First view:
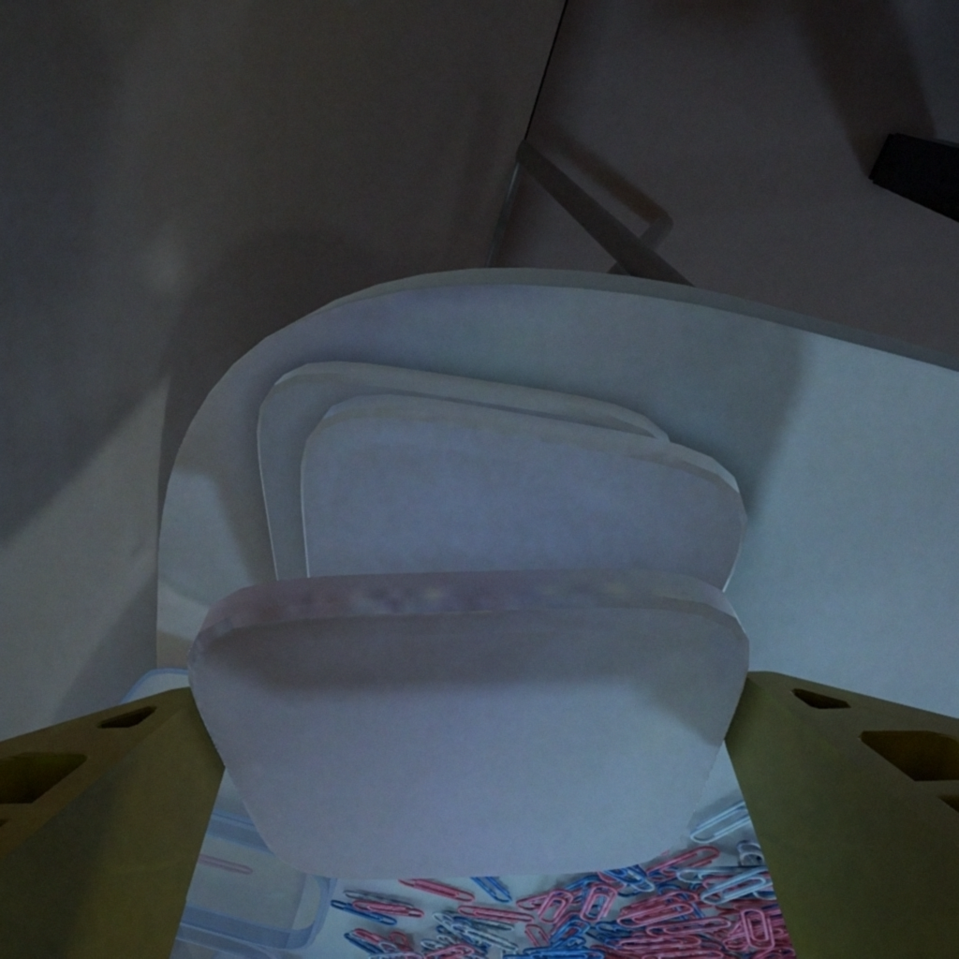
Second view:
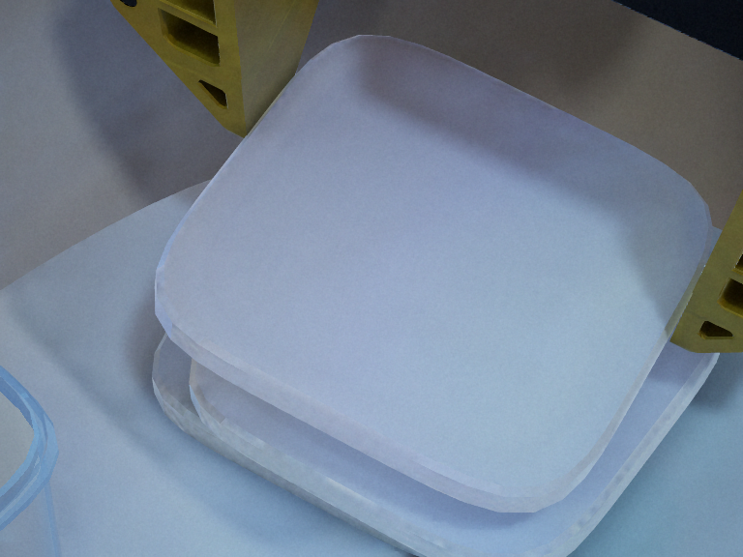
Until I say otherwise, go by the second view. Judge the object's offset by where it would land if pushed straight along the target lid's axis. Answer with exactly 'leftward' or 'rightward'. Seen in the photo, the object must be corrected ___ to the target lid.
rightward

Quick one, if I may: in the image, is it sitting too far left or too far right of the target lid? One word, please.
left

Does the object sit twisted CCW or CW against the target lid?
It sits twisted 7.0° CCW.

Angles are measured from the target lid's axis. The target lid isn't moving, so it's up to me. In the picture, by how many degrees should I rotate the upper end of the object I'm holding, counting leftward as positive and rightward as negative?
9.2°

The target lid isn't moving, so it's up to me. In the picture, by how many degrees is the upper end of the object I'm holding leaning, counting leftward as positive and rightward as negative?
-9.2°

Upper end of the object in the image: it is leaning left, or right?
right

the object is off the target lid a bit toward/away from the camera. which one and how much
toward, 6 mm

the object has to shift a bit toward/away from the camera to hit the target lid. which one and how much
away, 6 mm

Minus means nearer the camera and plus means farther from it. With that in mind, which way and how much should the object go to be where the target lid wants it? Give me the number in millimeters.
+6 mm

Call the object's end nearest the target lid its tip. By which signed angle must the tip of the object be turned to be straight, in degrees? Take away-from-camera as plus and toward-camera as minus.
-4.7°

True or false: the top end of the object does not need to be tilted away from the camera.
False

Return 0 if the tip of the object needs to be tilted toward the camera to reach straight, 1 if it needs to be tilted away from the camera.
0
